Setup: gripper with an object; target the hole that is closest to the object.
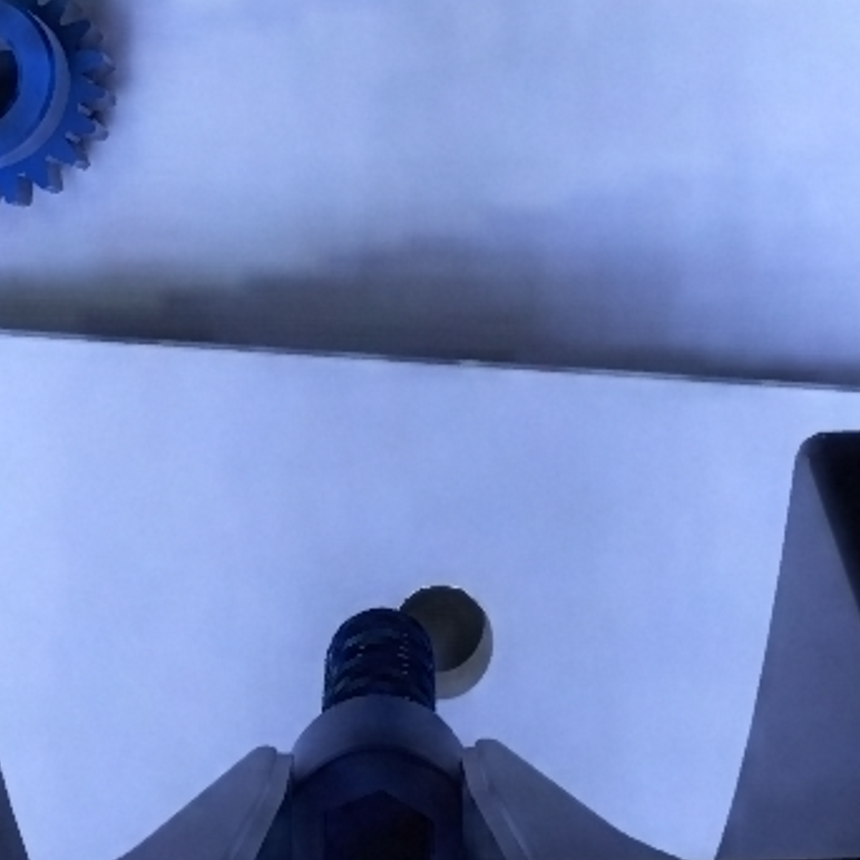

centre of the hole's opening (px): (440, 641)
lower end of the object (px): (380, 659)
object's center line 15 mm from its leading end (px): (378, 753)
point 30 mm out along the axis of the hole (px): (452, 703)
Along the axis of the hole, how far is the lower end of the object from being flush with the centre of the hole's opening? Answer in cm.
Hard to tell when looking along the axis: roughly 2.5 to 4.8 cm. A side view would help.
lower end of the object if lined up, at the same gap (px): (452, 706)
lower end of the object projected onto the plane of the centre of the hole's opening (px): (378, 602)
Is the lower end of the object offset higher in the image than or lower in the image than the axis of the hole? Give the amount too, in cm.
higher, 0.3 cm
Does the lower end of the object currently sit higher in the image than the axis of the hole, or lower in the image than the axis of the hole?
higher
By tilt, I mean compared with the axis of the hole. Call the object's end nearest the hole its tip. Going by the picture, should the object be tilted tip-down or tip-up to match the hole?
tip-down
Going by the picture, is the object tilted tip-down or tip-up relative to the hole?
tip-up
